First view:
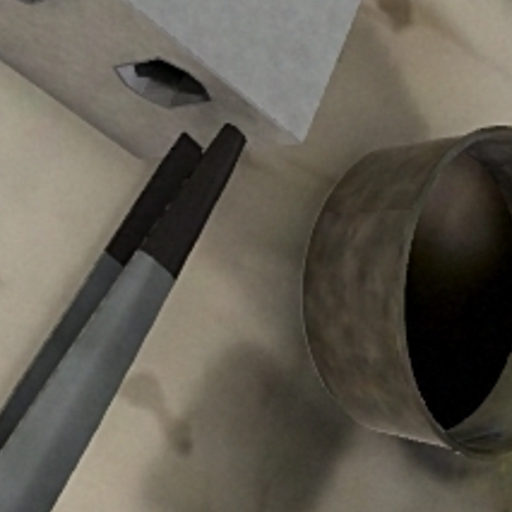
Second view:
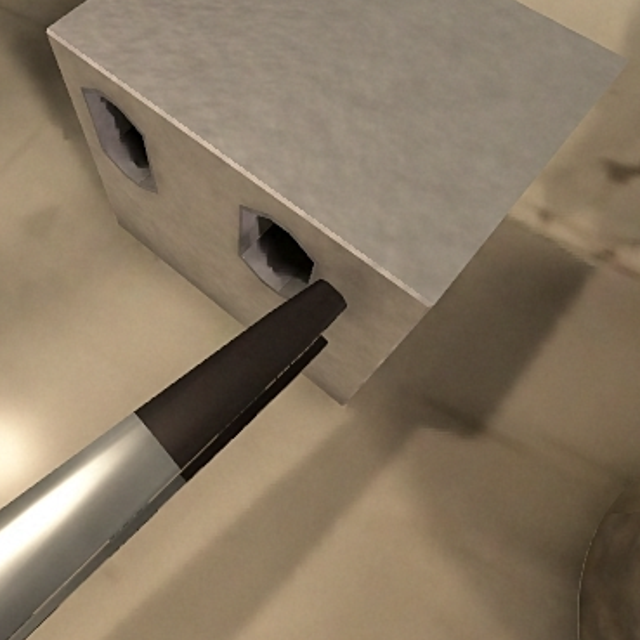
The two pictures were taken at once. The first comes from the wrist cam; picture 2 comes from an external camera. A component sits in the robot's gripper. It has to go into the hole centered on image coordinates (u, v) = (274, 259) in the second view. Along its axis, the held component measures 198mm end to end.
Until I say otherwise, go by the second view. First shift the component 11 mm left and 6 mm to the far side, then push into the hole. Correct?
Not yet. Swing the component's rear end 7.9 degrees right, pivoting on its leading end. Then make that move, and push it straight in.
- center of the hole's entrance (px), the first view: (163, 84)
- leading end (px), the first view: (213, 136)
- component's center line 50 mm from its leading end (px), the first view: (83, 361)
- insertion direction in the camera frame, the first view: [0.41, -0.86, 0.29]
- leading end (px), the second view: (324, 314)
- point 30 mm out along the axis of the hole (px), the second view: (142, 395)
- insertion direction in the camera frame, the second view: [0.66, -0.70, 0.28]
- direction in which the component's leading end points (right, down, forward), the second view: [0.75, -0.59, 0.29]
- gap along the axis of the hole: 4 mm
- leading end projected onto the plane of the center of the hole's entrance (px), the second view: (340, 295)
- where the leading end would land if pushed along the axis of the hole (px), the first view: (222, 118)
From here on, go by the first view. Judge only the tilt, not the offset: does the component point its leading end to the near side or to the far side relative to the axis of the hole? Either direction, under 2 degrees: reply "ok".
far side
